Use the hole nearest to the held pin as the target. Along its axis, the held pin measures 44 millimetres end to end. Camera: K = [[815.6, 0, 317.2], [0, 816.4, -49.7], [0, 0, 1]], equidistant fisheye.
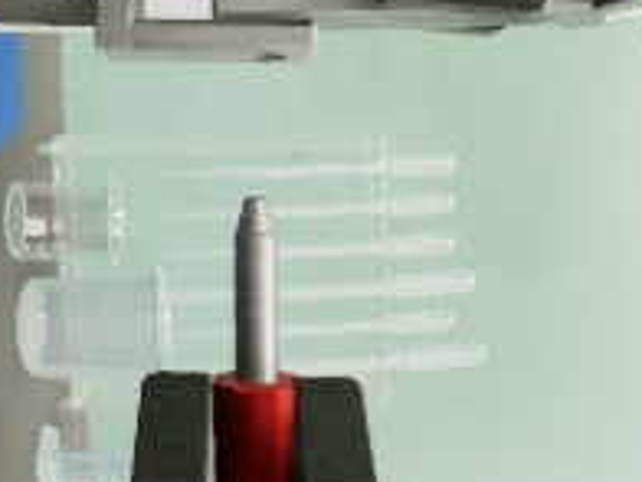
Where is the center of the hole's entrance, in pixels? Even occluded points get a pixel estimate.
(257, 56)
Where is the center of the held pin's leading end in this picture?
(255, 196)
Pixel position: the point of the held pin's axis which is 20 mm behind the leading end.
(256, 364)
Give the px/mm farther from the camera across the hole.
1.2
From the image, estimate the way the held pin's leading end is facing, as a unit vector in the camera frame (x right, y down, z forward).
[0.00, -0.97, 0.25]
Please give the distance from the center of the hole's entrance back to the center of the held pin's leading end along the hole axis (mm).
16.9
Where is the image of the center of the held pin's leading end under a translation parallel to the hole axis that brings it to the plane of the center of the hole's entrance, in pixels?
(255, 52)
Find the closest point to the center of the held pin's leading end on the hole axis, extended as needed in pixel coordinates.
(257, 196)
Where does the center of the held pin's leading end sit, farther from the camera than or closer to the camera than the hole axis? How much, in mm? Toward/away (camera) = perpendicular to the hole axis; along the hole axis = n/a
Can't tell exactly from this view: somewhere between 7.0 mm closer and 5.0 mm farther. A closer look or another angle would help.
